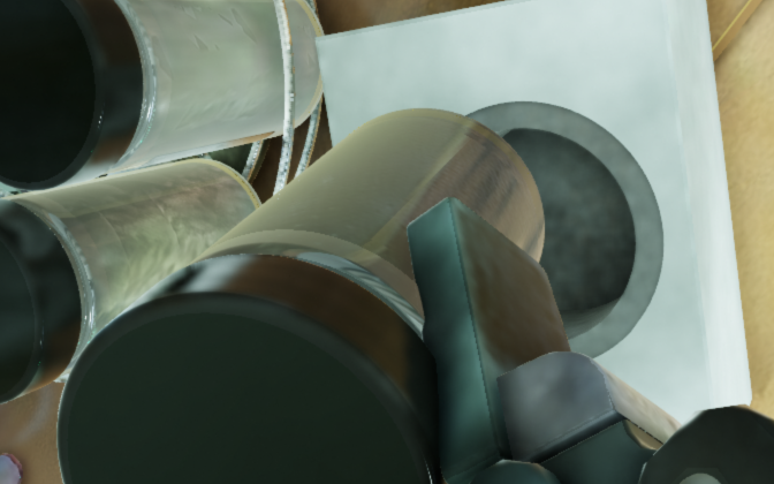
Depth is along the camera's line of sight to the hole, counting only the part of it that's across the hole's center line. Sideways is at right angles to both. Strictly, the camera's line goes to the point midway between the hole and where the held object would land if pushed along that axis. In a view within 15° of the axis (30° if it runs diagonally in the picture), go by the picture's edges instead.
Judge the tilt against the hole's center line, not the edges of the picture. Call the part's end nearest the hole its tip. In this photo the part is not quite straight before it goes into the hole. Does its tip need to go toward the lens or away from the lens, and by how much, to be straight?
Toward the lens, 5°
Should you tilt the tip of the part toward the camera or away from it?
toward
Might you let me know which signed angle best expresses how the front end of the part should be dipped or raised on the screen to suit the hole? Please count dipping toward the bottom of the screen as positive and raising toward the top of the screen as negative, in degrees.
+12°
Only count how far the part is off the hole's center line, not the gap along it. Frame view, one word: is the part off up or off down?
up
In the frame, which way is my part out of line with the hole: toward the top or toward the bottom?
top
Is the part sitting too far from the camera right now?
Yes
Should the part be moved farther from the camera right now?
No
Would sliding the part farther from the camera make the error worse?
Yes
